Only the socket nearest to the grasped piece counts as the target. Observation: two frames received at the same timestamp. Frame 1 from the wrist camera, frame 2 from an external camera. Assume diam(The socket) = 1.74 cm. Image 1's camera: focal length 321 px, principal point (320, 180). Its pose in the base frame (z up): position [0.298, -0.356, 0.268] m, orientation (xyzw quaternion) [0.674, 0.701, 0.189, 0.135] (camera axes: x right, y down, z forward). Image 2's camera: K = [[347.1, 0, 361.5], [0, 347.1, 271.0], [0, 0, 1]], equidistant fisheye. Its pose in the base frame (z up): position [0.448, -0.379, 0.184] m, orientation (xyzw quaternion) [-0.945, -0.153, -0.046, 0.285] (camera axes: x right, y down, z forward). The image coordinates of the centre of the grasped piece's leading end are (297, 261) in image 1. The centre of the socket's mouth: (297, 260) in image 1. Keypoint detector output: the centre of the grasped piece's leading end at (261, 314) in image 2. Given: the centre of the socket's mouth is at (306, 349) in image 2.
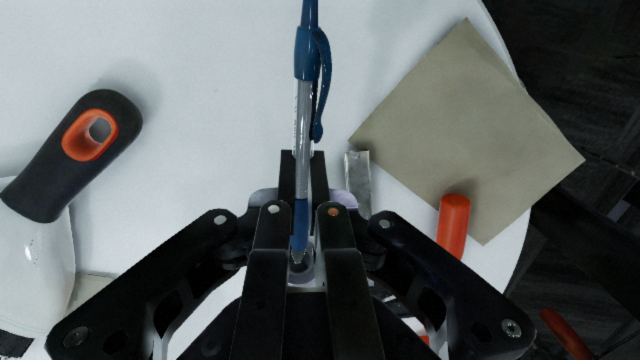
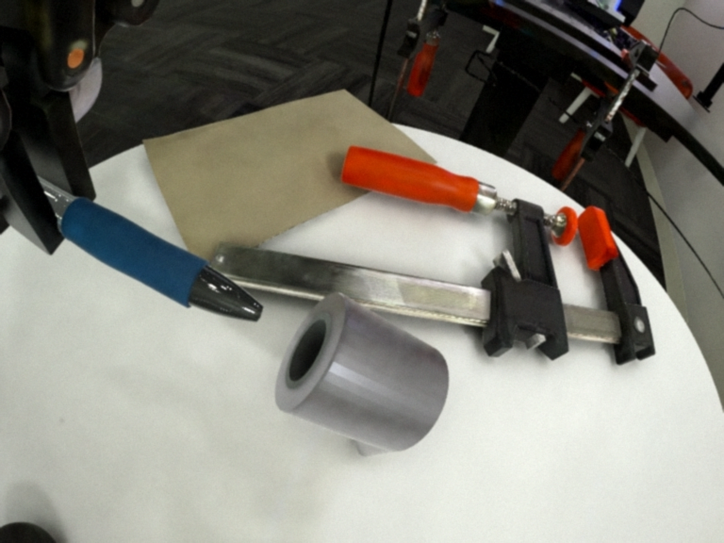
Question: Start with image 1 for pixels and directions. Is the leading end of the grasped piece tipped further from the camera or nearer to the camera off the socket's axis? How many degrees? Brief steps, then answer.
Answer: If it were straight, the grasped piece would be seen about 25° from end-on
It's seen about 38° from end-on
Its tail end leans 38 - 25 = 13° further from the camera, so its leading end points nearer to the camera
Final answer: 13 deg nearer
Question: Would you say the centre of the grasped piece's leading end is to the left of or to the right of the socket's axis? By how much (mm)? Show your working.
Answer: Leading end at (297, 261), socket at (297, 260)
Gap along the axis ≈ 15.6 mm
Pushed straight in, it lands at (296, 271)
Its miss has a component of 0.3 px to the left
Scale that way ≈ 1.52 px/mm
Offset = 0.3 / 1.52 = 0.2 mm
Final answer: 0.2 mm left
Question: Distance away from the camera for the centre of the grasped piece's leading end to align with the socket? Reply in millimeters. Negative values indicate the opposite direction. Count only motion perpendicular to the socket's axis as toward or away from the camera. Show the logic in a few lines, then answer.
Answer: Image 1: leading end at (297, 261), socket at (297, 260)
Image 2: leading end at (261, 314), socket at (306, 349)
Let g be the gap along the axis, d the offset away from image 1's camera, and s the offset to the right in image 1
s ≈ -0.2 mm
In image 1 it looks -0.5 mm out along the axis: 0.42 g + 0.91 d = -0.5
In image 2 it looks 12.3 mm out along the axis: 0.95 g + 0.31 d + 0.09 s = 12.3
Solving: g = 15.5 mm, d = -7.7 mm
Final answer: 7.7
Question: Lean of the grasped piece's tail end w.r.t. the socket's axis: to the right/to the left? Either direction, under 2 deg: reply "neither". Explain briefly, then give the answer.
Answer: Leading end at (297, 261)
50 mm back along its center line: (300, 199)
If it were straight, that would be at (299, 217)
The difference has a component of 0.2 px to the right
At about 1.98 px/mm, that's 0.2 / 1.98 = 0.1 mm
Its tail end leans asin(0.1 / 50) = 0° that way
Final answer: neither
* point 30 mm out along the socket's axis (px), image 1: (299, 238)
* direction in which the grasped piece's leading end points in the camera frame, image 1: [-0.08, 0.79, 0.60]
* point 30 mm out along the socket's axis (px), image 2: (199, 290)
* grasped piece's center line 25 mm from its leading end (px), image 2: (164, 266)
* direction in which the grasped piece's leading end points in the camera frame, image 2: [0.89, 0.42, 0.15]
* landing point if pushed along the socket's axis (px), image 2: (320, 346)
